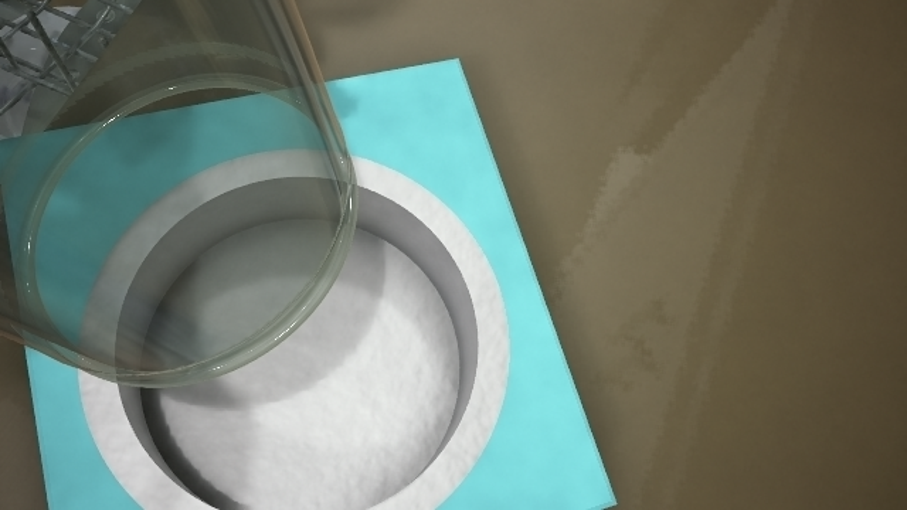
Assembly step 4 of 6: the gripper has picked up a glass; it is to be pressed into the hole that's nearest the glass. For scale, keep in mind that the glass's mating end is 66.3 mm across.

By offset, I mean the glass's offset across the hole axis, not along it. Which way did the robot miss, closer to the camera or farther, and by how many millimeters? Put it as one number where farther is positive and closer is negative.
+22.9 mm
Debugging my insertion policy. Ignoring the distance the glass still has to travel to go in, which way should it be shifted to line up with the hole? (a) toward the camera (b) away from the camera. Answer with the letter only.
a
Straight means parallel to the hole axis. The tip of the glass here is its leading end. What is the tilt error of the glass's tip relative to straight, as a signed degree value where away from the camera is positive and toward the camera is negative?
-9°
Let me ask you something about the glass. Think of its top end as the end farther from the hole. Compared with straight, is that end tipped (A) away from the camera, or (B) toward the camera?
A
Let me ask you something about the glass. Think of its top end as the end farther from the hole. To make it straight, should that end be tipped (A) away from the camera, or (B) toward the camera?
B
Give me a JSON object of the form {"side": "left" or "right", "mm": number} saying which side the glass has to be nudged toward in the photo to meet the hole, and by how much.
{"side": "right", "mm": 15.5}
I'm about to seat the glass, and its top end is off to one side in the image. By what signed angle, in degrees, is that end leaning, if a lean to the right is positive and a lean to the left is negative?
-14°
